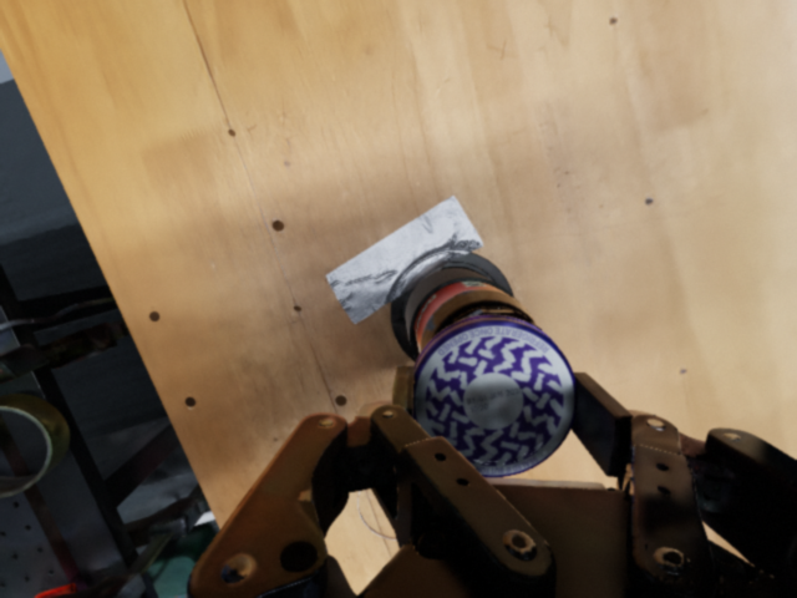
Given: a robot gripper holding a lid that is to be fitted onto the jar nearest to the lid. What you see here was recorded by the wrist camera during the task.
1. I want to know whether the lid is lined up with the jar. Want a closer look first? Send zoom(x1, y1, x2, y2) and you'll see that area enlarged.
zoom(310, 270, 570, 530)
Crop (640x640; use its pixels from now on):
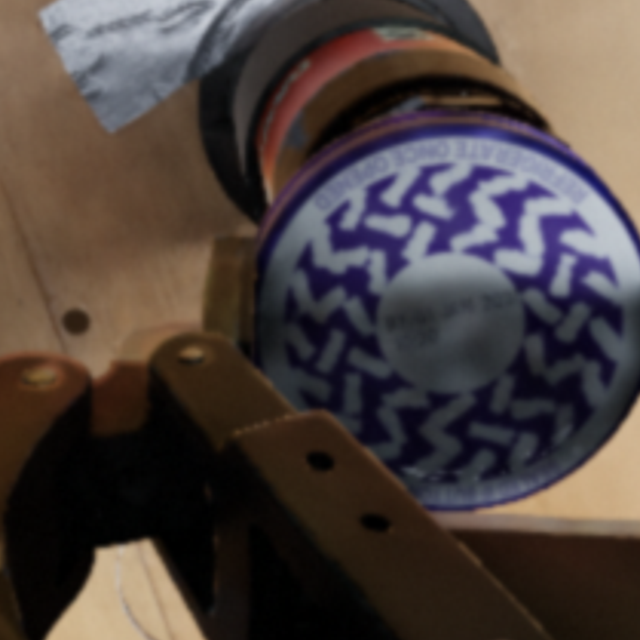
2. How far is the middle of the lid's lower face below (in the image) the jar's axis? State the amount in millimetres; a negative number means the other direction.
-2
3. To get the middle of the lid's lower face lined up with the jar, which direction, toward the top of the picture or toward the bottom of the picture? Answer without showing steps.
down
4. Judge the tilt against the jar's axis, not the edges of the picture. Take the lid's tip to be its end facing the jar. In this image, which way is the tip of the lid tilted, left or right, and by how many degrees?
Right, 4 degrees
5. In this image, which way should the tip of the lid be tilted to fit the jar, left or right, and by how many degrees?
Left, 4 degrees
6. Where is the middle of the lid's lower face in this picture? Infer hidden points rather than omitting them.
[440, 303]
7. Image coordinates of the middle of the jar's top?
[455, 244]
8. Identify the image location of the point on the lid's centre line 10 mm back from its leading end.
[452, 328]
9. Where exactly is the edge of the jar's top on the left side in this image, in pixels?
[308, 245]
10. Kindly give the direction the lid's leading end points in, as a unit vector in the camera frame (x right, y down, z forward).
[0.05, -0.16, 0.99]
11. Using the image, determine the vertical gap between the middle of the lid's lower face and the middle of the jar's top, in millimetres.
34
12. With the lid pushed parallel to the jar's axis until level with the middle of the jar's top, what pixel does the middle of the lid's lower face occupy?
[400, 234]
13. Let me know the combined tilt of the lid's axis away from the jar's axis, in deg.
4
